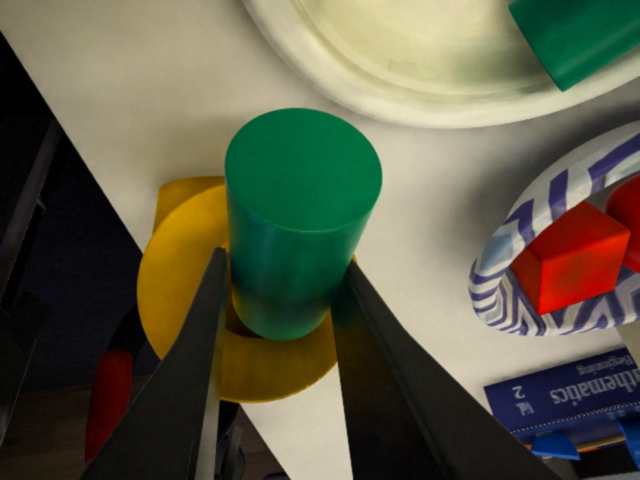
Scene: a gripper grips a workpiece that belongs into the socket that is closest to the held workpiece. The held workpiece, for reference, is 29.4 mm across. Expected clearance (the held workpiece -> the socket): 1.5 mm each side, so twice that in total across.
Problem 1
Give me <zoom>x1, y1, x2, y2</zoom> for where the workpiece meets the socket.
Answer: <zoom>170, 90, 500, 420</zoom>
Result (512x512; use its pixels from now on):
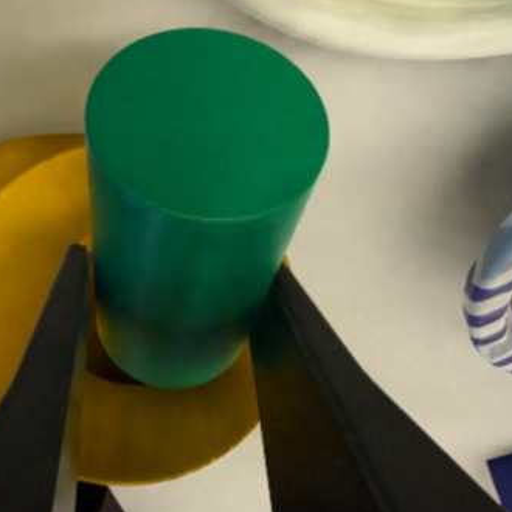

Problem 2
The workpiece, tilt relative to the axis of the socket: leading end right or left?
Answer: right

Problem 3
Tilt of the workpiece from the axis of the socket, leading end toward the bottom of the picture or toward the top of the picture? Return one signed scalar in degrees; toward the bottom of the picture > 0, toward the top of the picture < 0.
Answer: 13

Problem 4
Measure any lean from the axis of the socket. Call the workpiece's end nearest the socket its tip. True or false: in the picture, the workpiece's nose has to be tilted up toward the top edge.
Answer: True

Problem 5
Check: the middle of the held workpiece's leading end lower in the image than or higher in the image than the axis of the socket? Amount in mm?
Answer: 3.1 mm lower

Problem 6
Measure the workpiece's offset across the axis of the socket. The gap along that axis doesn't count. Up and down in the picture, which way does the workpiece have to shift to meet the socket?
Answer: Up
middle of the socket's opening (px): [135, 301]
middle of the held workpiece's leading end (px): [174, 314]
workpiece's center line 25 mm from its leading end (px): [185, 253]
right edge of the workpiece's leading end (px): [249, 314]
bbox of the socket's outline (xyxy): [51, 223, 214, 385]
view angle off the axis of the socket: 14°
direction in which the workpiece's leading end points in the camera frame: [-0.14, 0.50, 0.86]
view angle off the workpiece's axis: 24°

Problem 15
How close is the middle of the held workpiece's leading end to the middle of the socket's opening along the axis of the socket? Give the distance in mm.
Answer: Hard to tell when looking along the axis: probably 0 to 14 mm. A side view would help.
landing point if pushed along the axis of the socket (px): [169, 318]
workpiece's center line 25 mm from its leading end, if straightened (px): [205, 287]
